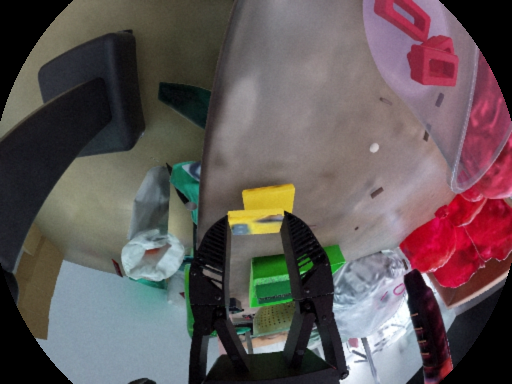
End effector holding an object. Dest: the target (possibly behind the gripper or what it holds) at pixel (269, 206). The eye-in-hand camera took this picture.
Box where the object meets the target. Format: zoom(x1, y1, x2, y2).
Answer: zoom(190, 120, 360, 290)
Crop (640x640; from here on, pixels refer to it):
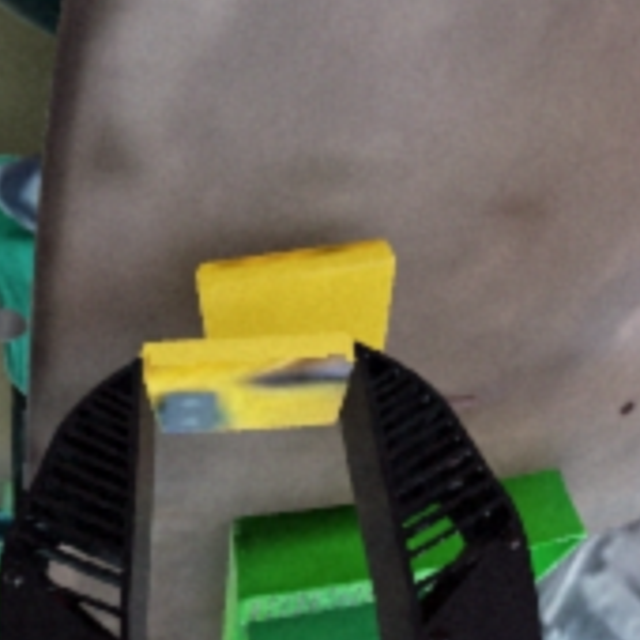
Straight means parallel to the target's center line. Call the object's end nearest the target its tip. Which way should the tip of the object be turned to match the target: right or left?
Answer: Left
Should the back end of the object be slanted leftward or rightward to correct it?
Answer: It should be slanted rightward.
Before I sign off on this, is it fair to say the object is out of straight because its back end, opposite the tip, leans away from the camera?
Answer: Yes
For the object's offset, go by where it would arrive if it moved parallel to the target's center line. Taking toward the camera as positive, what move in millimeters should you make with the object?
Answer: 2.6 mm
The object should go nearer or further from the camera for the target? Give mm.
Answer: Nearer, 2.6 mm.
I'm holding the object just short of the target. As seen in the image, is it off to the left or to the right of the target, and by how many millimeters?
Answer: To the left, 13.0 mm
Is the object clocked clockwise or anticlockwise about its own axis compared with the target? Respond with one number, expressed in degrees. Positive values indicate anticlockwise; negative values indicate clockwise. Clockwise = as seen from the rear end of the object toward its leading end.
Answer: -2
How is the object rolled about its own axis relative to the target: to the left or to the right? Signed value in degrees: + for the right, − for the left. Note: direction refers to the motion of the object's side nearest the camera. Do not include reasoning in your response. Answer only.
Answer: 2
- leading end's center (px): (246, 372)
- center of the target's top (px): (300, 325)
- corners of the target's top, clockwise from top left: (197, 287), (398, 258), (384, 356), (213, 382)
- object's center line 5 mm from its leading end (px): (248, 394)
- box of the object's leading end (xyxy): [140, 328, 351, 407]
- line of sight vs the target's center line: 51°
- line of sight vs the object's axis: 64°
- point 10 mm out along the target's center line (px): (309, 362)
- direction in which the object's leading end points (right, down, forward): [-0.06, -0.82, 0.57]
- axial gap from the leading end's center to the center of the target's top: 7.3 mm
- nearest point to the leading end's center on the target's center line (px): (306, 352)
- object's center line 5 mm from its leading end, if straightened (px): (250, 391)
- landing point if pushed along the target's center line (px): (242, 345)
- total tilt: 11°
